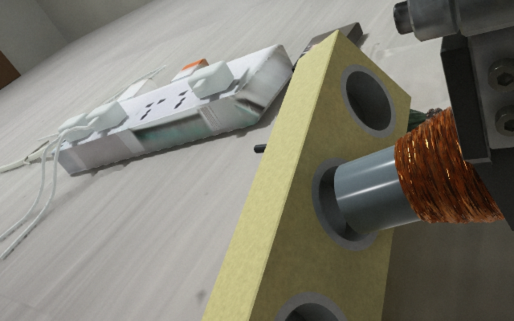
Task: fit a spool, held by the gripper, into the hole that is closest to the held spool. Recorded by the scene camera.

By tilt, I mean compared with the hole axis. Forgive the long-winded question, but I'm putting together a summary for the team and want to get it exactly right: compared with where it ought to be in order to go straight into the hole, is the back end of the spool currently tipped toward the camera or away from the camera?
Away

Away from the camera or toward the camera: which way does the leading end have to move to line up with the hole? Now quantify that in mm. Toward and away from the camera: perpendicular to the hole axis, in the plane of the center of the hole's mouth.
Away, 0.2 mm
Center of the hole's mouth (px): [347, 202]
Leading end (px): [354, 198]
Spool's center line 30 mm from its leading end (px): [440, 172]
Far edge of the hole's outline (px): [370, 194]
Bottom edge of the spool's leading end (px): [366, 233]
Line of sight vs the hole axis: 50°
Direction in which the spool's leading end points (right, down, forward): [-0.74, 0.32, 0.59]
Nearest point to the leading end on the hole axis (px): [355, 199]
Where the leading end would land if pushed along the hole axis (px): [346, 201]
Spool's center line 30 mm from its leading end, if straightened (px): [430, 171]
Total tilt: 13°
